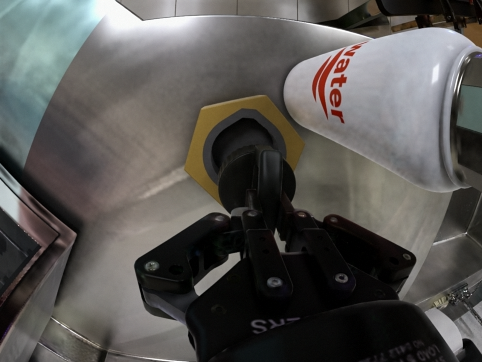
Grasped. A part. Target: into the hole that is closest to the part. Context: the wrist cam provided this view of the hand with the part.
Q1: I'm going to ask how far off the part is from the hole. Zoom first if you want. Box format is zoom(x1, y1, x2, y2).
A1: zoom(150, 60, 320, 230)
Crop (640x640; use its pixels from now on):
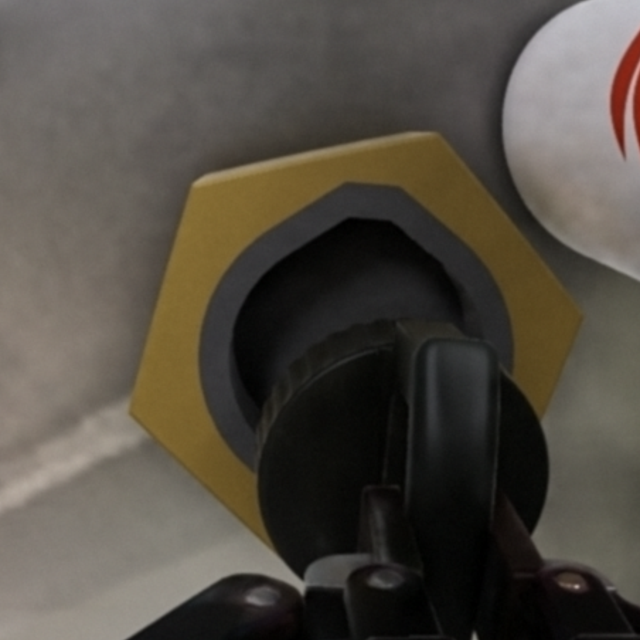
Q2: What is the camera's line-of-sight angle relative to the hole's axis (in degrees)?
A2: 16°
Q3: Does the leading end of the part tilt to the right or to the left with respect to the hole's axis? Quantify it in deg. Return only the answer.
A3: 0°
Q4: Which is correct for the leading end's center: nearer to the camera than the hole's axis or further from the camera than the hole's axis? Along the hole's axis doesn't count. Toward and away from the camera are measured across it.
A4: further
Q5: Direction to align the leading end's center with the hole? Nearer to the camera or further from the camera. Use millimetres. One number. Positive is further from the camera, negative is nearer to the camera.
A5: -17.2
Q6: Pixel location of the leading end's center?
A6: x=393, y=453
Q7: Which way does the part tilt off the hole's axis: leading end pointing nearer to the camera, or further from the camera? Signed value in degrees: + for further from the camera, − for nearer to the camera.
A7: 0
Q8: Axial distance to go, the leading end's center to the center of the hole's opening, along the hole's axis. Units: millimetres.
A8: 27.2 mm
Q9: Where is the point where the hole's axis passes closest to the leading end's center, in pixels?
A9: x=369, y=392
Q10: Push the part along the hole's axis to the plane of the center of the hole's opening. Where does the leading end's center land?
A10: x=380, y=417
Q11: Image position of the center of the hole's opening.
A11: x=358, y=362
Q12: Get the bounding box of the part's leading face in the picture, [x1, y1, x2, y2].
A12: [254, 316, 527, 574]
